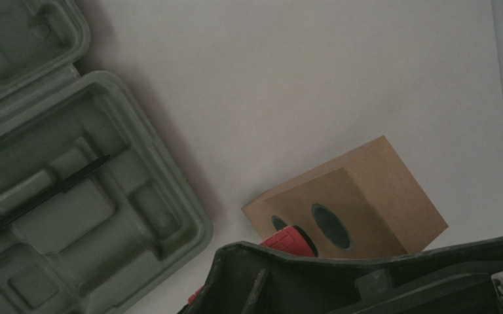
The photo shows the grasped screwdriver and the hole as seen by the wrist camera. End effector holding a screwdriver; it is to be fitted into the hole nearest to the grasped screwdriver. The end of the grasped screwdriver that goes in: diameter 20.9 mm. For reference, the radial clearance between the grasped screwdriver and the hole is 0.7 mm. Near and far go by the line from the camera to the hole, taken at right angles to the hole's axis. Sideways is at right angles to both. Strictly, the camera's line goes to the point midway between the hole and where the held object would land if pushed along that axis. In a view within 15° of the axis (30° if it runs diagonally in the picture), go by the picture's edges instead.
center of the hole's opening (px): (331, 227)
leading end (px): (308, 238)
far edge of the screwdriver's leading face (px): (305, 241)
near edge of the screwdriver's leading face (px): (311, 236)
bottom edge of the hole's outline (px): (348, 248)
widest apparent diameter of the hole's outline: 52 px
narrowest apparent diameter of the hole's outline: 18 px
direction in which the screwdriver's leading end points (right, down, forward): [0.81, -0.55, 0.20]

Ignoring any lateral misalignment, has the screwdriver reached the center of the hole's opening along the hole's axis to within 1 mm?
no
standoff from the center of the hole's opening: 12.3 mm
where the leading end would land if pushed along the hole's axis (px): (329, 221)

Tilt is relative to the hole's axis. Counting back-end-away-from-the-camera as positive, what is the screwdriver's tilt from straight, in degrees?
7 degrees

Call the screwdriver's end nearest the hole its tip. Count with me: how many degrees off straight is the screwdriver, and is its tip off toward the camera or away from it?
7 degrees, toward the camera.

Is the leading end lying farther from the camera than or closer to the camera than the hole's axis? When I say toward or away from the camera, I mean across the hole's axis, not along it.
closer

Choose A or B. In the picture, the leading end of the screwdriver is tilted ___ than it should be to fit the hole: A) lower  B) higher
A
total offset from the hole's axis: 3.7 mm
